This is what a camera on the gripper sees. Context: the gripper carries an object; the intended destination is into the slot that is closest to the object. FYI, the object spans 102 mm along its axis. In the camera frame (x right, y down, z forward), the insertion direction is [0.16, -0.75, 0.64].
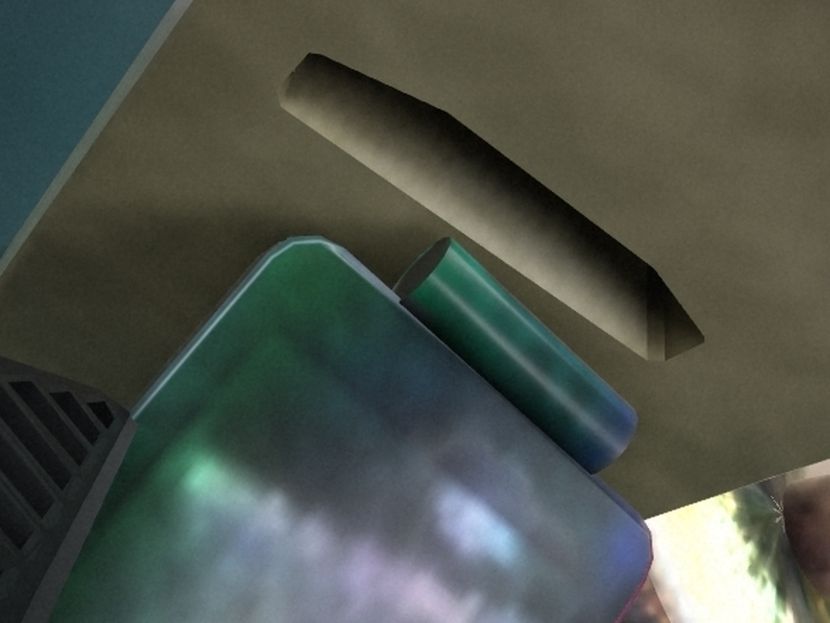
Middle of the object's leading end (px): (540, 324)
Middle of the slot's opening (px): (518, 222)
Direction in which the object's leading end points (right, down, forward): [0.60, -0.76, 0.26]
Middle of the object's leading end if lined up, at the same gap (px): (513, 267)
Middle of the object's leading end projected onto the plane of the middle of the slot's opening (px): (544, 279)
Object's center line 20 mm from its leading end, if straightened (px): (523, 508)
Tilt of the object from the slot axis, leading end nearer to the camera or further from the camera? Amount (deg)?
19° nearer
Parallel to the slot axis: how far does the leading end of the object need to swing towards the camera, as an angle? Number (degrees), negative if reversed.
-19
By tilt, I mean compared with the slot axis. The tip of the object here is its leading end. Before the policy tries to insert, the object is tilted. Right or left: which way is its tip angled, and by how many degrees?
Right, 29 degrees
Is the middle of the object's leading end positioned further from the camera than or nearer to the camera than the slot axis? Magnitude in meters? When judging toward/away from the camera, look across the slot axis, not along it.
0.008 m further
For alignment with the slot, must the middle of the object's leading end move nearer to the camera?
Yes
